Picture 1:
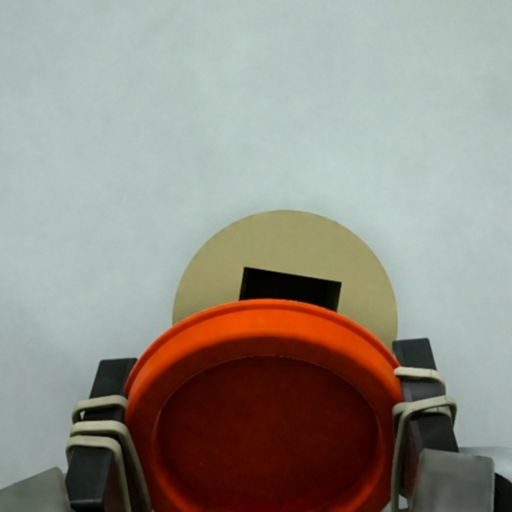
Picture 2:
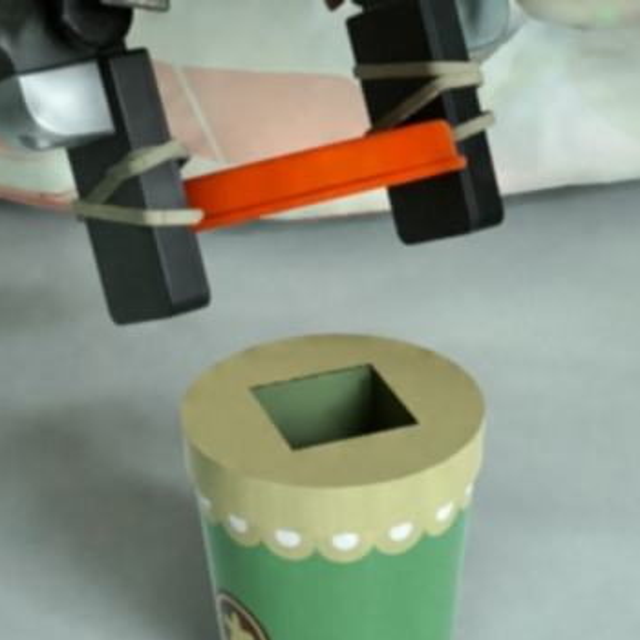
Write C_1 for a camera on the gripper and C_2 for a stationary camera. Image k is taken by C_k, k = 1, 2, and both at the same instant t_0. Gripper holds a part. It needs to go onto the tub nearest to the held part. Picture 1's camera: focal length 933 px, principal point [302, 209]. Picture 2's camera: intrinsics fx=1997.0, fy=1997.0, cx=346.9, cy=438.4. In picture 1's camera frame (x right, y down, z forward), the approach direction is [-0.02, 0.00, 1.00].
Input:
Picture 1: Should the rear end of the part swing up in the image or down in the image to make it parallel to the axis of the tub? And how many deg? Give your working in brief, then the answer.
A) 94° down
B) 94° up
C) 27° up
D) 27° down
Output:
Leading end at [268, 423]
10 mm back along its center line: [267, 462]
If it were straight, that would be at [267, 436]
The difference has a component of 27.1 px down in the image
At about 6.01 px/mm, that's 27.1 / 6.01 = 4.5 mm
Its rear end leans asin(4.5 / 10) = 27° that way, so its leading end points up in the image
Answer: C
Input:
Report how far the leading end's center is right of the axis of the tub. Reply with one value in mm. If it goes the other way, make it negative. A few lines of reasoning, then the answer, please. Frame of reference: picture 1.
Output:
Leading end at [268, 423], tub at [285, 322]
Gap along the axis ≈ 27.0 mm
Pushed straight on, it lands at [269, 392]
Its miss has a component of 15.3 px left
Scale that way ≈ 4.87 px/mm
Offset = 15.3 / 4.87 = 3.1 mm
Answer: -3.1
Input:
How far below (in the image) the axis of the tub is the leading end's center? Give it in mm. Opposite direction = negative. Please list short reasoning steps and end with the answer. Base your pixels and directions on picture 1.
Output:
Leading end at [268, 423], tub at [285, 322]
Gap along the axis ≈ 27.0 mm
Pushed straight on, it lands at [269, 392]
Its miss has a component of 70.0 px down in the image
Scale that way ≈ 4.87 px/mm
Offset = 70.0 / 4.87 = 14.4 mm
Answer: +14.4
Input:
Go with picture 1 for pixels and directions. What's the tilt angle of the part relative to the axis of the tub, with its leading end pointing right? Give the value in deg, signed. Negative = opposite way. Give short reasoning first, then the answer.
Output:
Leading end at [268, 423]
10 mm back along its center line: [267, 462]
If it were straight, that would be at [267, 436]
The difference has a component of 0.6 px left
At about 6.02 px/mm, that's 0.6 / 6.02 = 0.1 mm
Its rear end leans asin(0.1 / 10) = 1° that way, so its leading end points right
Answer: +1
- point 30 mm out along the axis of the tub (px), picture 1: [286, 344]
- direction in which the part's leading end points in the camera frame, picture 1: [-0.01, -0.45, 0.89]
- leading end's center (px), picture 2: [300, 206]
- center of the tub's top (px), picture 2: [332, 405]
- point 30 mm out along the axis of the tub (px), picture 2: [328, 227]
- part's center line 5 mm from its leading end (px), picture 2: [292, 173]
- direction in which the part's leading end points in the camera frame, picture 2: [0.23, 0.96, 0.13]
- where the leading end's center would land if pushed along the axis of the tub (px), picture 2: [304, 361]
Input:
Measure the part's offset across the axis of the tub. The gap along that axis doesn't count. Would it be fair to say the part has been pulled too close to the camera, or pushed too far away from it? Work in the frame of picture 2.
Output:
pushed
